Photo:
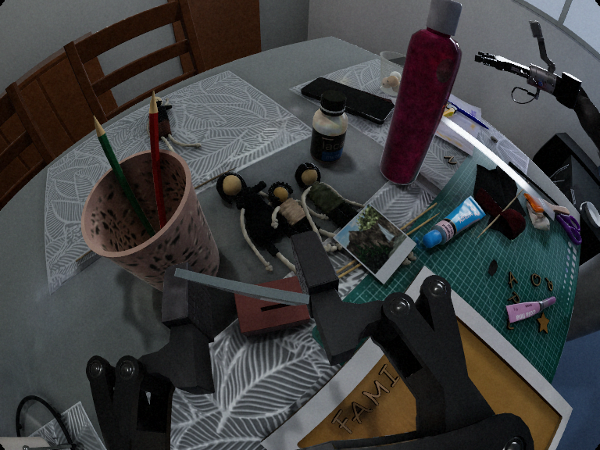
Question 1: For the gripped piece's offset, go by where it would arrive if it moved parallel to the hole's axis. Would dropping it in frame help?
Yes
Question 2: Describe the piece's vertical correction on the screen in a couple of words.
Move it down
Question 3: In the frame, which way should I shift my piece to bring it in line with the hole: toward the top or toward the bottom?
bottom
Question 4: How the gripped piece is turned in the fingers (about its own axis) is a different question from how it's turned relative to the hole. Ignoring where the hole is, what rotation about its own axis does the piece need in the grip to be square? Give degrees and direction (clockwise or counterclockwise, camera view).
25° counterclockwise
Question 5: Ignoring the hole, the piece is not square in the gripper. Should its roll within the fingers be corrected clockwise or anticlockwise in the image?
Anticlockwise
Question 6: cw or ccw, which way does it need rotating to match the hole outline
ccw
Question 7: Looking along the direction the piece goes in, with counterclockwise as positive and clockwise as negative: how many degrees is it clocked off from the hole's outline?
-23°
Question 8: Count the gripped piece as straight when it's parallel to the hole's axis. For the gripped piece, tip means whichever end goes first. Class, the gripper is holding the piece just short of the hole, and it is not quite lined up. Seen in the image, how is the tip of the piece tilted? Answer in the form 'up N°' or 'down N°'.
up 13°
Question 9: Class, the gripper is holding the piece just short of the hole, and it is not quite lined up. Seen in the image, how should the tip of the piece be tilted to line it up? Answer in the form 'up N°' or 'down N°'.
down 13°
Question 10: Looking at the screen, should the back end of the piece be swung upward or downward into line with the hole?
upward
